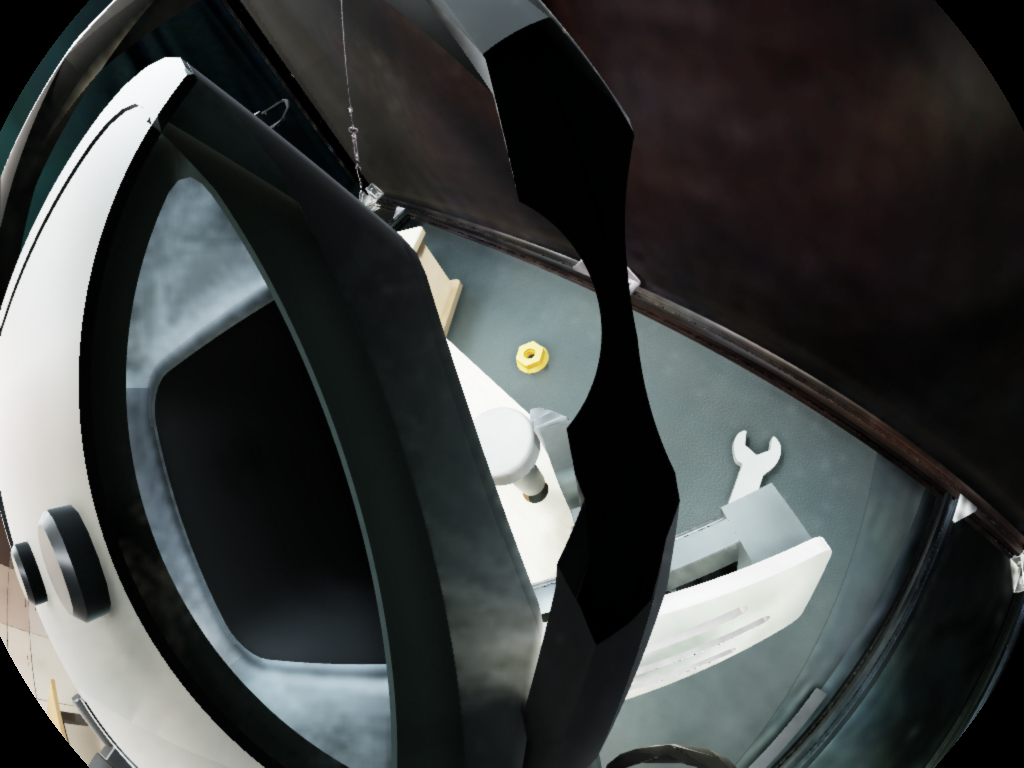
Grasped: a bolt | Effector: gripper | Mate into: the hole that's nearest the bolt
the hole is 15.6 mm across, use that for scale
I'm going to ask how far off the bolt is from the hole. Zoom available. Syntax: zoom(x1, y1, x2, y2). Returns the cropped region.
zoom(480, 410, 580, 510)
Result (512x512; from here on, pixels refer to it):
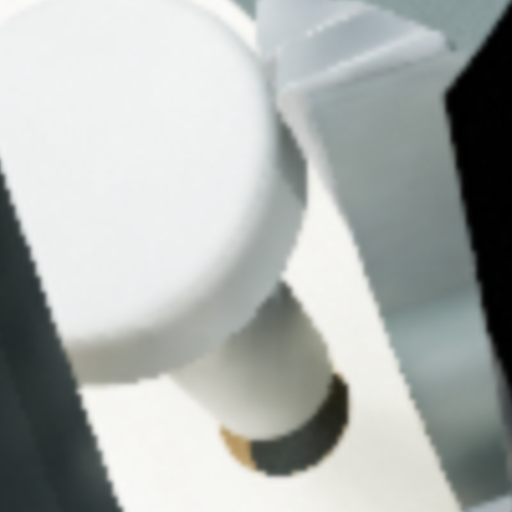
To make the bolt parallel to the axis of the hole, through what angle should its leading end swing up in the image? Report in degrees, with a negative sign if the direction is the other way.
5
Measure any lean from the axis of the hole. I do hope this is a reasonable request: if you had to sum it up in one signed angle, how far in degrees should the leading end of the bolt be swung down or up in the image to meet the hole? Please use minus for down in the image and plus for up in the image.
+5°
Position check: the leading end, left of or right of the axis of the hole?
Right
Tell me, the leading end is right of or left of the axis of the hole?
Right
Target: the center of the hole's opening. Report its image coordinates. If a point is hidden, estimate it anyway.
(283, 409)
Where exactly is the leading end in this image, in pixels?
(267, 375)
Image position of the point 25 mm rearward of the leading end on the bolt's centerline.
(192, 289)
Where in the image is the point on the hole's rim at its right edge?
(350, 403)
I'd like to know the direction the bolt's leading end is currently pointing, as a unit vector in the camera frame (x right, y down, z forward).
[0.33, 0.54, 0.77]
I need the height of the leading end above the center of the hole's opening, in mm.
15.4
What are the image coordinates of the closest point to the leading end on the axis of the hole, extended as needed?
(242, 376)
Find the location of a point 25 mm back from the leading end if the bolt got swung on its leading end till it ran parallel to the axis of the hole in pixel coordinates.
(191, 309)
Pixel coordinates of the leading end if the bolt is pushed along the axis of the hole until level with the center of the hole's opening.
(306, 409)
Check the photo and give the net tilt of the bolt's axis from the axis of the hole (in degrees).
5
